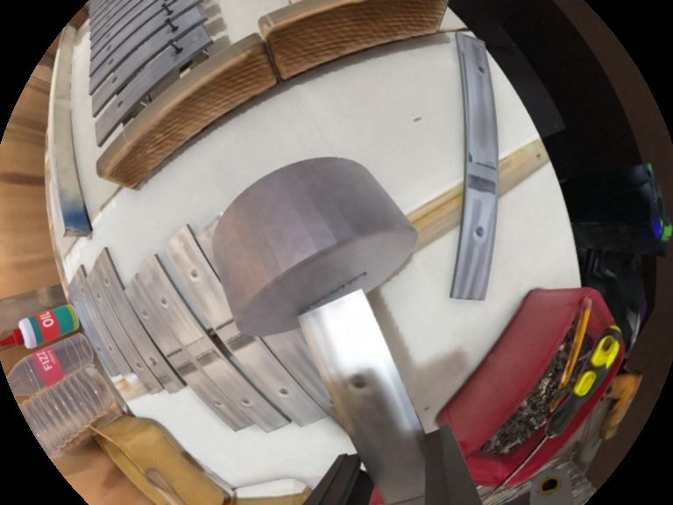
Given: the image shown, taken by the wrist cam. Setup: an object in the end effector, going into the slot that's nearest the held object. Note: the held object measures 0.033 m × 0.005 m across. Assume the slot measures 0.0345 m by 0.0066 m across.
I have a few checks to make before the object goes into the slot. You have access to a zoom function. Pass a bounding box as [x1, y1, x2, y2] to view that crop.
[220, 225, 500, 505]
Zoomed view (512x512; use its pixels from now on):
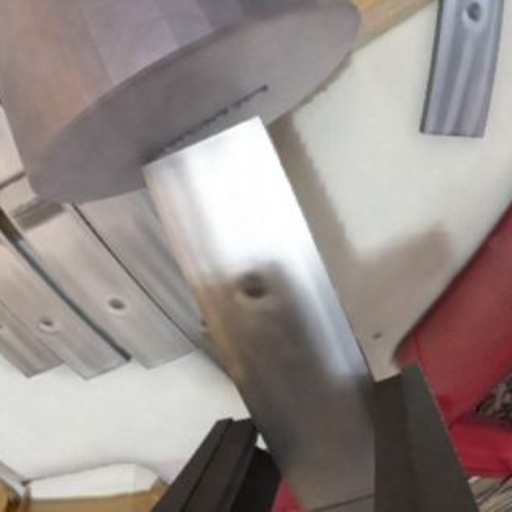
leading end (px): [200, 143]
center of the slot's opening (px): [208, 123]
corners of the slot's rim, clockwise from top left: [145, 156], [266, 83], [269, 89], [155, 158]
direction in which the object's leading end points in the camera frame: [-0.38, -0.88, 0.29]
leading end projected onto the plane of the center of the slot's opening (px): [194, 132]
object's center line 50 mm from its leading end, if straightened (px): [300, 319]
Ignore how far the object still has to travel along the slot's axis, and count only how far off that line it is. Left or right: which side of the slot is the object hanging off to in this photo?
left
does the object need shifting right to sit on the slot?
yes
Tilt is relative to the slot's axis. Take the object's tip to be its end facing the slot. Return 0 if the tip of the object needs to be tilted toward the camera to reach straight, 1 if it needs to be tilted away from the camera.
1
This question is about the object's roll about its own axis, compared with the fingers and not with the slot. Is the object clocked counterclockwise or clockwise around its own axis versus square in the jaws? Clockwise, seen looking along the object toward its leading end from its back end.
clockwise
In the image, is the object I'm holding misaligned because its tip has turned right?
Yes
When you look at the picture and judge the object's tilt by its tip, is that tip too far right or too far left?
The tip is too far right.
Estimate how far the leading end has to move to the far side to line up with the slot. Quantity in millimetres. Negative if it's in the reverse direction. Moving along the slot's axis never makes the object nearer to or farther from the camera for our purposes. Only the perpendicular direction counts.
-1.6
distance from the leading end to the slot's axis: 4.5 mm
